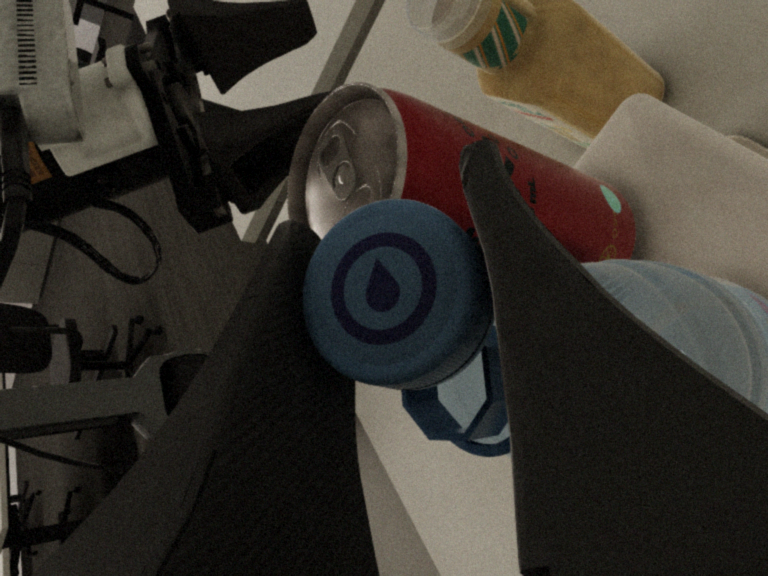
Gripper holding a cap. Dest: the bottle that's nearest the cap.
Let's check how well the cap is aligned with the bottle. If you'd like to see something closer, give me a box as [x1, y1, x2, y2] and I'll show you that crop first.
[160, 60, 600, 500]
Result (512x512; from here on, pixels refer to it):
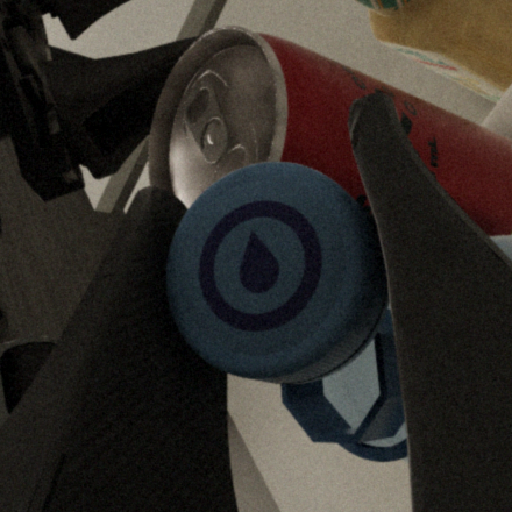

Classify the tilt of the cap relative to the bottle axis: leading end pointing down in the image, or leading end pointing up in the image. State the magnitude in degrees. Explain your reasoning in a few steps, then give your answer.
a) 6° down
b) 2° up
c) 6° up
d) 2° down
Leading end at [291, 281]
10 mm back along its center line: [267, 269]
If it were straight, that would be at [242, 277]
The difference has a component of 7.0 px up in the image
At about 6.98 px/mm, that's 7.0 / 6.98 = 1.0 mm
Its back end leans asin(1.0 / 10) = 6° that way, so its leading end points down in the image
So: a

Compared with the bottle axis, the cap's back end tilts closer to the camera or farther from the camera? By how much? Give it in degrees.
25° closer

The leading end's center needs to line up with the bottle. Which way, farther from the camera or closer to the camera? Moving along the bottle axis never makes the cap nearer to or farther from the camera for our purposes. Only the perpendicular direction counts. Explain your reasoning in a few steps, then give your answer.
Leading end at [291, 281], bottle at [327, 370]
Gap along the axis ≈ 12.0 mm
Pushed straight on, it lands at [342, 285]
Its miss has a component of 15.3 px closer to the camera
Scale that way ≈ 4.47 px/mm
Offset = 15.3 / 4.47 = 3.4 mm
So: Farther
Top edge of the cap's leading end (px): [295, 185]
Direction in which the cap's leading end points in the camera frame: [0.39, 0.20, 0.90]
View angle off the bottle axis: 42°
